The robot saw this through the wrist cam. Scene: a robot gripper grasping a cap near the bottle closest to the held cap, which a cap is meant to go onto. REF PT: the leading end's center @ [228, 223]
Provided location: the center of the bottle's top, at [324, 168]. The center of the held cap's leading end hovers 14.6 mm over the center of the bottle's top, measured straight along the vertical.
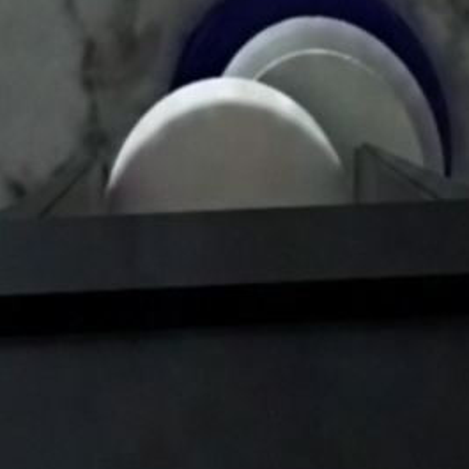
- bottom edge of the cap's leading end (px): [230, 386]
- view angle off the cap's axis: 20°
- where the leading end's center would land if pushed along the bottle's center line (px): [233, 205]
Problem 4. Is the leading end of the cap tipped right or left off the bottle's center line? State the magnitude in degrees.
left, 7°
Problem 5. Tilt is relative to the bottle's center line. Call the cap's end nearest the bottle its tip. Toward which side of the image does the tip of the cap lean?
Left
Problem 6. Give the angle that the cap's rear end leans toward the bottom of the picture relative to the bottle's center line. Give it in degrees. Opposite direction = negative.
9
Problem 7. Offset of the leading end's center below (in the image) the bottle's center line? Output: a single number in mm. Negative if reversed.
6.3
